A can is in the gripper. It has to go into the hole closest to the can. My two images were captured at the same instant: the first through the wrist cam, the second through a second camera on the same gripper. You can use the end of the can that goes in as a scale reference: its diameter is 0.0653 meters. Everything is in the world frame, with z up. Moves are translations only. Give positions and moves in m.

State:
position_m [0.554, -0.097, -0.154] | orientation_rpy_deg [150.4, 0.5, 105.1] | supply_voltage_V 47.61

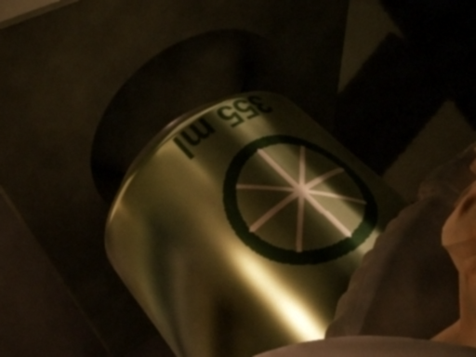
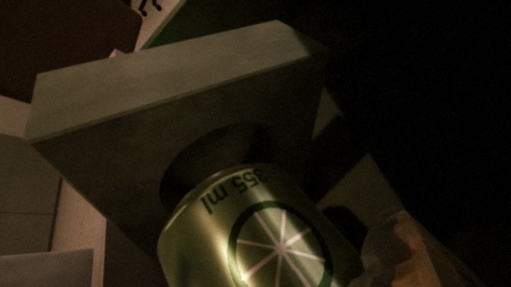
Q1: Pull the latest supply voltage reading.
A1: 47.61 V
